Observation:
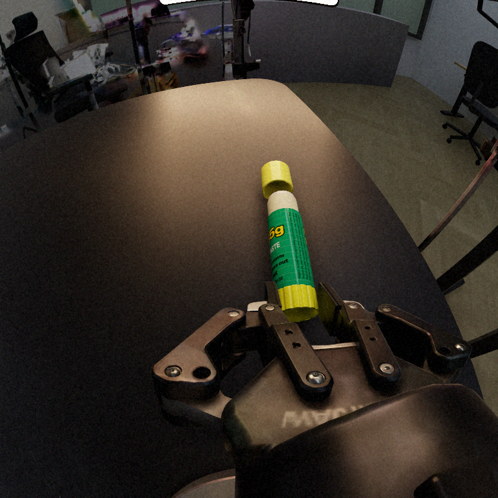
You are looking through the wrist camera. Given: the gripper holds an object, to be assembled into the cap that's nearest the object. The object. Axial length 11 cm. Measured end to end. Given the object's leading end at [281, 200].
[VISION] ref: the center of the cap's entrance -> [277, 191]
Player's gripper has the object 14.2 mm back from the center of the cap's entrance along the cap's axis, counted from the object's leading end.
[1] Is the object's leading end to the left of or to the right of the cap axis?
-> Right
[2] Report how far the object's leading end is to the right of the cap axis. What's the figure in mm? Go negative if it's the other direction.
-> 2
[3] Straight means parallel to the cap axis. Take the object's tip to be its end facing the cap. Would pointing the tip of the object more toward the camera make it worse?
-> No
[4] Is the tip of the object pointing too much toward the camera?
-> No
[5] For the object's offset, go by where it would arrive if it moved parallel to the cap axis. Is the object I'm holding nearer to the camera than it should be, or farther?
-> It's nearer than it should be.
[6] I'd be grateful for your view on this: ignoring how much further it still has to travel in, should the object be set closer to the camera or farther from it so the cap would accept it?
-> farther
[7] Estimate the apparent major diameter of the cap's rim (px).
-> 29
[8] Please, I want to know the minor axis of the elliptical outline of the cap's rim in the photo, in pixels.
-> 20
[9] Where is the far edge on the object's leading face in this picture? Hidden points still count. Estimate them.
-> [282, 209]
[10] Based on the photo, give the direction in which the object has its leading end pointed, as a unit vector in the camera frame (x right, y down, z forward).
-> [-0.03, -0.82, 0.58]
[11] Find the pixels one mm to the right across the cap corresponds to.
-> 1.0
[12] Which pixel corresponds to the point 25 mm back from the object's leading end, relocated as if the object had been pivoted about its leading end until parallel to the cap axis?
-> [284, 221]
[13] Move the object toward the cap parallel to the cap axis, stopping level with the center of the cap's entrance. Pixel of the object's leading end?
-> [279, 189]
